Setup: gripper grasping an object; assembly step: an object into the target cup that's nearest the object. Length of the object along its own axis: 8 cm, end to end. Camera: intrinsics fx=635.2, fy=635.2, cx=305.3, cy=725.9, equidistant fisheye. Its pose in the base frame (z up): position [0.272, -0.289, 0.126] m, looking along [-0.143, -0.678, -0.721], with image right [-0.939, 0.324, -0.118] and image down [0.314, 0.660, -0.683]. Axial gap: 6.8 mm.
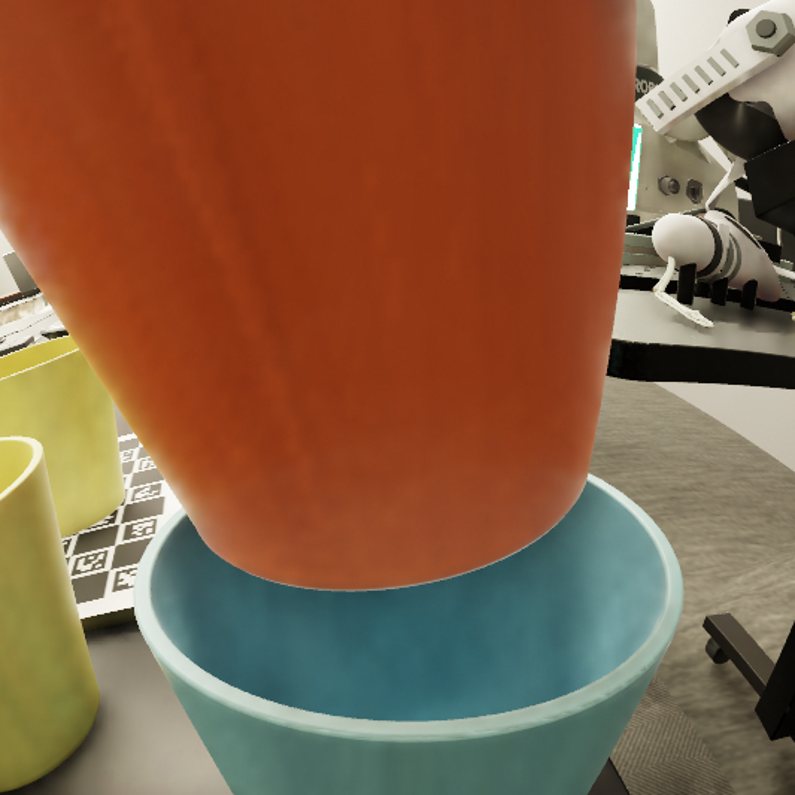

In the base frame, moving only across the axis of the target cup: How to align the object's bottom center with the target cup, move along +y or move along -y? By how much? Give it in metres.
+y, 0.0087 m
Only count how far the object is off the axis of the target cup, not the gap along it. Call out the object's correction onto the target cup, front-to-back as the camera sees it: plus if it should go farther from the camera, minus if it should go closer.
-8.4 mm
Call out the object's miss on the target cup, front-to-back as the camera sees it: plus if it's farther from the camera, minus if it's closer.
+8.4 mm
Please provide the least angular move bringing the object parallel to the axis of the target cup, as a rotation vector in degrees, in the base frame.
[5, -9, 0]
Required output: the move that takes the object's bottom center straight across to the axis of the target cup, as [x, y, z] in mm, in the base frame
[1.2, 8.7, 0.0]
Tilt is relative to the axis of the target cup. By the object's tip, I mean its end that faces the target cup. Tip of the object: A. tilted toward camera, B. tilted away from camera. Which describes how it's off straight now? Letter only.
B
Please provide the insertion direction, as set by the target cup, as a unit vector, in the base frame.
[0.00, 0.00, -1.00]
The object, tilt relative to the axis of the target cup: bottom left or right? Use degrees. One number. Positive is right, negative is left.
+6
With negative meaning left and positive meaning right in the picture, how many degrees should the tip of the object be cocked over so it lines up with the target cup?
-6°
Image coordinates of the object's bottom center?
(386, 464)
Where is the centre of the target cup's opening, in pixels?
(407, 531)
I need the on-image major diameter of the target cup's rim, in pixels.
516 px
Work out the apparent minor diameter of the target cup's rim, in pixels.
279 px
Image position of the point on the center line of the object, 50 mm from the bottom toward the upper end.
(305, 120)
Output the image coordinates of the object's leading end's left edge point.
(203, 494)
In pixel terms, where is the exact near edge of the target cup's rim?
(416, 720)
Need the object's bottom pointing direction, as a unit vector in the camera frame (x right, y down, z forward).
[0.24, 0.57, 0.79]
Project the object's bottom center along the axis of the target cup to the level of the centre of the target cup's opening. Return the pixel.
(389, 504)
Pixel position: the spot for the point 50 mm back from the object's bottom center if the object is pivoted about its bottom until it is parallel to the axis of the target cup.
(355, 117)
